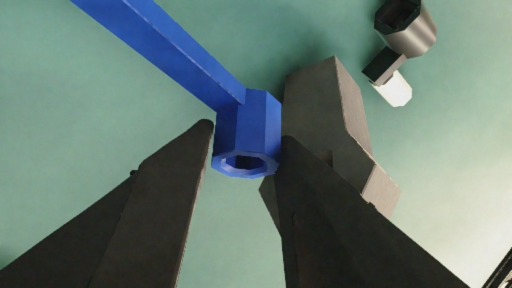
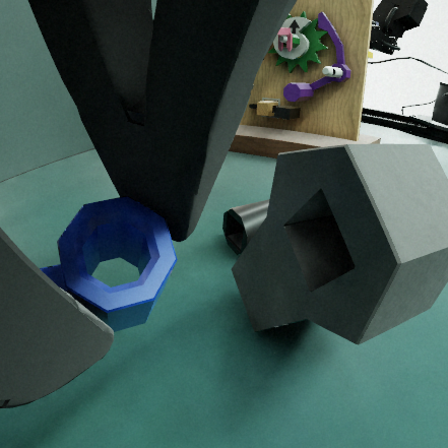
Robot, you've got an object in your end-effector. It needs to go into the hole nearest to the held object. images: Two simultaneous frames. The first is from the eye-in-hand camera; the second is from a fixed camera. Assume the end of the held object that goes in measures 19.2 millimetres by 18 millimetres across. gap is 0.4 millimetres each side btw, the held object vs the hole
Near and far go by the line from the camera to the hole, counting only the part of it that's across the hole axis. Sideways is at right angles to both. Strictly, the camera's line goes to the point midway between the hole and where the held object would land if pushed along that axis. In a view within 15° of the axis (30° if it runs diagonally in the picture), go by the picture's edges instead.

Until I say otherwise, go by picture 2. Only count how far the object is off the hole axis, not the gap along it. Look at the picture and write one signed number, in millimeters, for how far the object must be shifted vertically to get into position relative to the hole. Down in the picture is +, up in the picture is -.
+4.7 mm
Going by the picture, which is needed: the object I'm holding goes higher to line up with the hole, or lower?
lower
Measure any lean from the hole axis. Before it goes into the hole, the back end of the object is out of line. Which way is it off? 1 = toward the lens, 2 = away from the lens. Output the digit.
1
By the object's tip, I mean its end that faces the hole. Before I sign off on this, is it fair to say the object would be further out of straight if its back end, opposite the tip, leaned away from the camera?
No
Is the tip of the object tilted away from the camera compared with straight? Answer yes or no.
yes
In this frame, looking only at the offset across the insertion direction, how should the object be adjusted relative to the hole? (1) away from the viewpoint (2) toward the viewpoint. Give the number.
1
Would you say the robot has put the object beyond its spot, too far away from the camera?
No
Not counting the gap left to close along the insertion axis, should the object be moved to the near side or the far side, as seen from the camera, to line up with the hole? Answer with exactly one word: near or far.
far
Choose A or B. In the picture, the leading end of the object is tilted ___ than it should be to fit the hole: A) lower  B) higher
A
